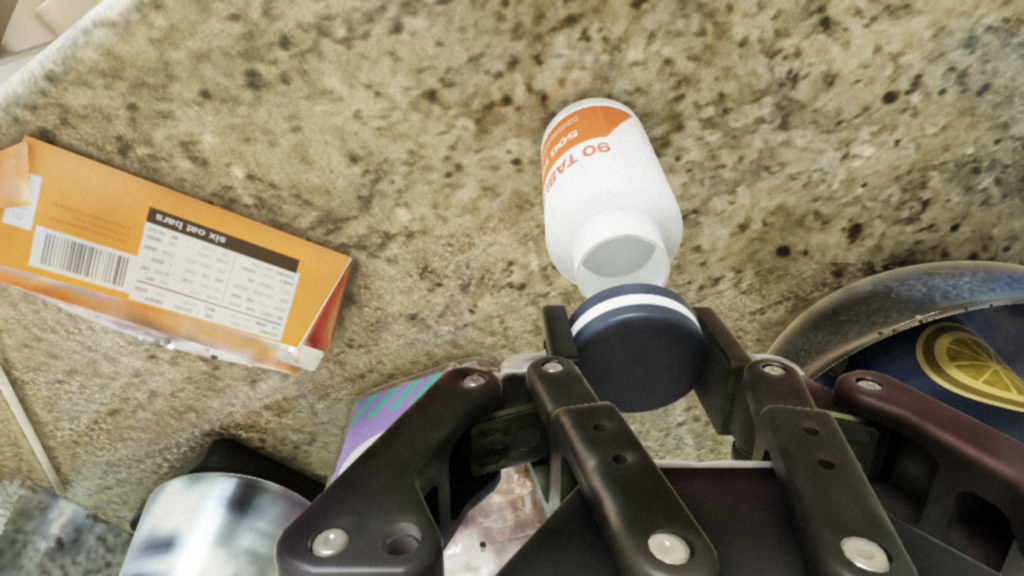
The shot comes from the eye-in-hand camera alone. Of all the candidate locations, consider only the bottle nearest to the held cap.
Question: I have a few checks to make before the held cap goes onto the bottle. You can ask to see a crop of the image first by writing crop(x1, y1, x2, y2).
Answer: crop(520, 150, 760, 390)
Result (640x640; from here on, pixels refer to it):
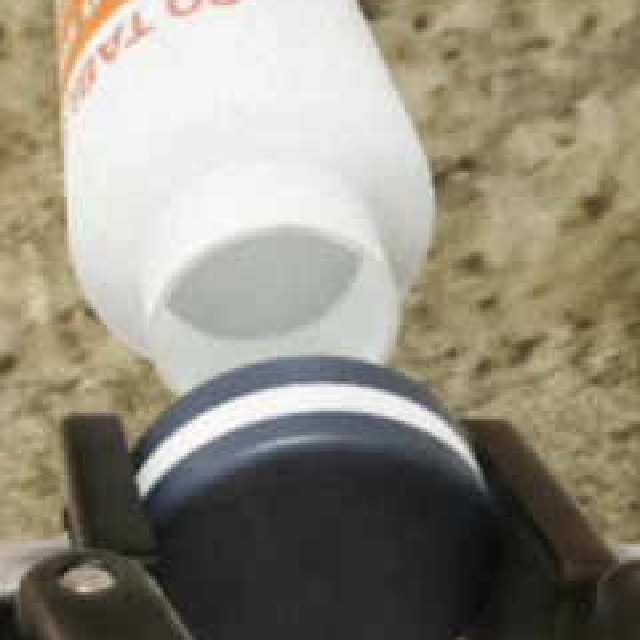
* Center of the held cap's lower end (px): (292, 492)
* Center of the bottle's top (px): (273, 329)
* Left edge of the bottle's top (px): (151, 357)
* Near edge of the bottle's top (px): (250, 228)
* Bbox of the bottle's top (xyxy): [149, 225, 399, 424]
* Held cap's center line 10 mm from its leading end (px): (306, 554)
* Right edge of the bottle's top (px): (400, 301)
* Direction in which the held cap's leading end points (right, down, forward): [0.02, -0.60, 0.80]
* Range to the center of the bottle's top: 18.9 cm
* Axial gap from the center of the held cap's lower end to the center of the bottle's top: 27 mm
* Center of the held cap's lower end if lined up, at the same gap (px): (307, 471)
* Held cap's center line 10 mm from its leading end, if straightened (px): (306, 555)
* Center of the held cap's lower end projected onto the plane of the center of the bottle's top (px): (260, 350)
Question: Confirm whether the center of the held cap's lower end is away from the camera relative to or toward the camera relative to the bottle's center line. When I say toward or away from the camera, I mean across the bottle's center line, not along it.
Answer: Away
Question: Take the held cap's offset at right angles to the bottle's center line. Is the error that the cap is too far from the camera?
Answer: Yes
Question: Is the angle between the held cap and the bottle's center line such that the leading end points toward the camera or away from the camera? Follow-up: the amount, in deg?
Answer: Away, 1°
